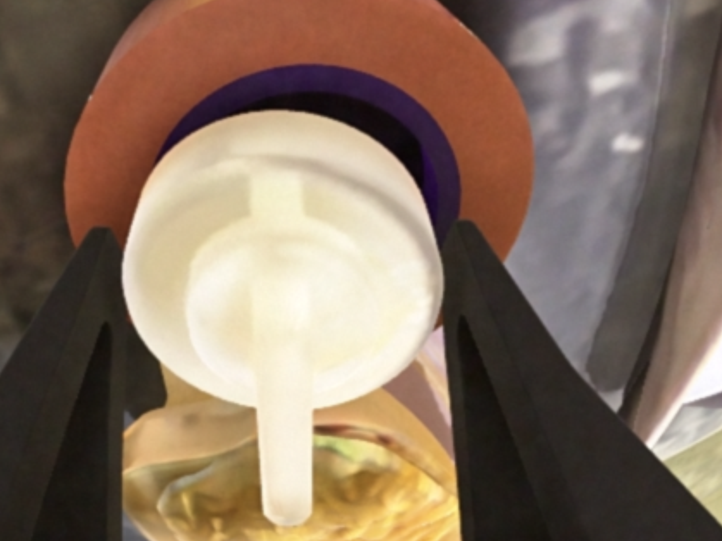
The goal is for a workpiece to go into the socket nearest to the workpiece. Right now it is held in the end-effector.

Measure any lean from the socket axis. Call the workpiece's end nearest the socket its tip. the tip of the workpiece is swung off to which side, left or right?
right
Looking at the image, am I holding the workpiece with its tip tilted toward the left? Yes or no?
No
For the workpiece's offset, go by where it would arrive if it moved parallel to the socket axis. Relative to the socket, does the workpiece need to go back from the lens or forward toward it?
Back from the lens, 5 mm.
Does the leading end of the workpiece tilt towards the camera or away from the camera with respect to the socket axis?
away
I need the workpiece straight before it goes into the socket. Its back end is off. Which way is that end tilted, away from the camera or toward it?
Toward the camera.
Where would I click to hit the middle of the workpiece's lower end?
(282, 247)
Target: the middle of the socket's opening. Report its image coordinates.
(307, 221)
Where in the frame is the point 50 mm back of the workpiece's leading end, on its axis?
(286, 490)
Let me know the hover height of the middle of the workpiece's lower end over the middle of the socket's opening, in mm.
13 mm
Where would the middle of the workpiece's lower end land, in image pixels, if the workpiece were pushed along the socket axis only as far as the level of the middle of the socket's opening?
(277, 207)
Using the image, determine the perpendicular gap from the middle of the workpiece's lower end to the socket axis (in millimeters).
7 mm
